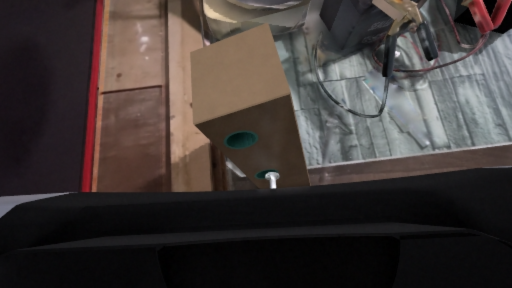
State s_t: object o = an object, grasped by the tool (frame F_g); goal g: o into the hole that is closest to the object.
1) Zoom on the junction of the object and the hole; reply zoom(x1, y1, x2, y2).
zoom(230, 140, 330, 240)
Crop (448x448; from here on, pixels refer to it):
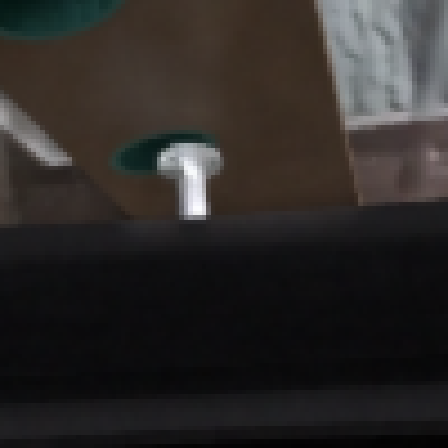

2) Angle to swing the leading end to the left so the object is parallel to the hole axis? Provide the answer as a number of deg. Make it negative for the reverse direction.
8

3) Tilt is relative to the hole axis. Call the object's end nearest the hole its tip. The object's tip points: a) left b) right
b
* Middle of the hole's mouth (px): (163, 153)
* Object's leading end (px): (189, 158)
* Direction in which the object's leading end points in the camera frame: [-0.02, -0.81, 0.58]
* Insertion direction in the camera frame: [-0.17, -0.86, 0.48]
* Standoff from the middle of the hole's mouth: 2 mm
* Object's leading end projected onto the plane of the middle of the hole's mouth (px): (186, 147)
